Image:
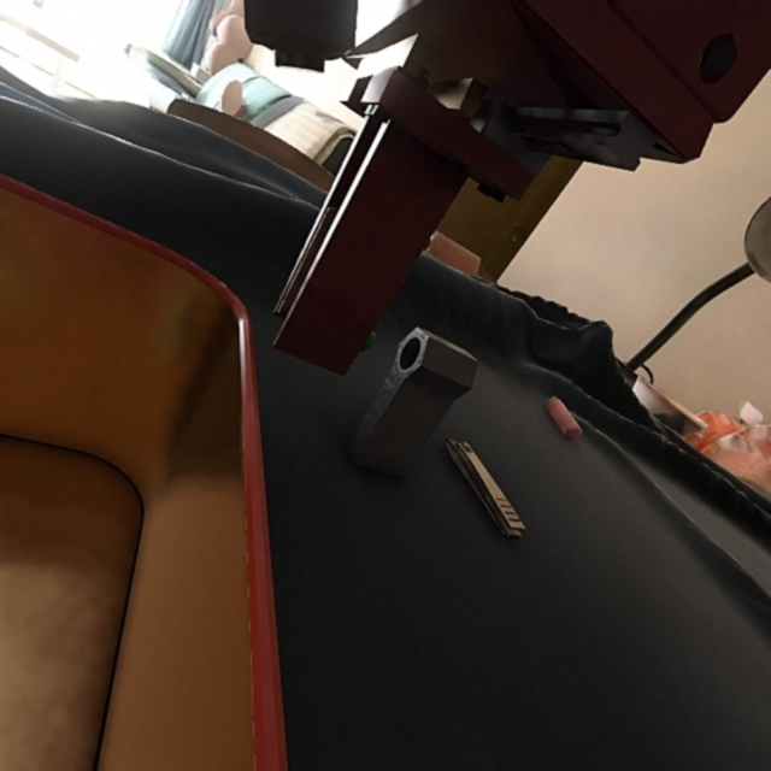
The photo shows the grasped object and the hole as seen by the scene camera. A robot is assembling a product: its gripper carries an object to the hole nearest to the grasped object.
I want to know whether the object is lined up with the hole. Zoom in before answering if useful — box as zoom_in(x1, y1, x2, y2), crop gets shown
zoom_in(320, 280, 450, 410)
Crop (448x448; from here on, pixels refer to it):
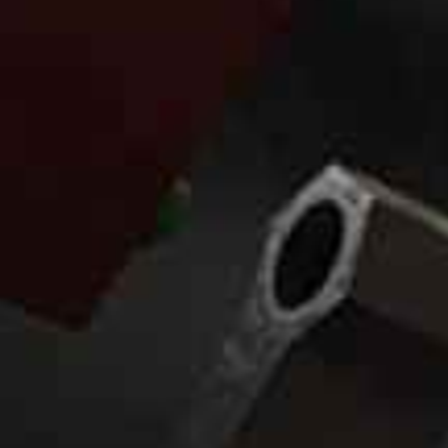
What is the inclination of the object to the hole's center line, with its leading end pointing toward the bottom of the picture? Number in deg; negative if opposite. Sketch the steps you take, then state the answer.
Leading end at (183, 219)
10 mm back along its center line: (91, 190)
If it were straight, that would be at (97, 180)
The difference has a component of 11.8 px toward the bottom of the picture
At about 10.39 px/mm, that's 11.8 / 10.39 = 1.1 mm
Its rear end leans asin(1.1 / 10) = 6° that way, so its leading end points toward the top of the picture
Final answer: -6
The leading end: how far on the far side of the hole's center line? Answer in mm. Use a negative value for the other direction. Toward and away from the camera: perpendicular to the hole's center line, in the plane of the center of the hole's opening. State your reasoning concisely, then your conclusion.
Leading end at (183, 219), hole at (307, 254)
Gap along the axis ≈ 12.3 mm
Pushed straight in, it lands at (282, 264)
Its miss has a component of 18.6 px to the far side
Scale that way ≈ 4.78 px/mm
Offset = 18.6 / 4.78 = 3.9 mm
Final answer: 3.9
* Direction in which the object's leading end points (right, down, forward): [0.88, 0.24, 0.41]
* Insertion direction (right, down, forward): [0.81, 0.33, 0.47]
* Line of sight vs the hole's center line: 61°
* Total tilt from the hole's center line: 7°
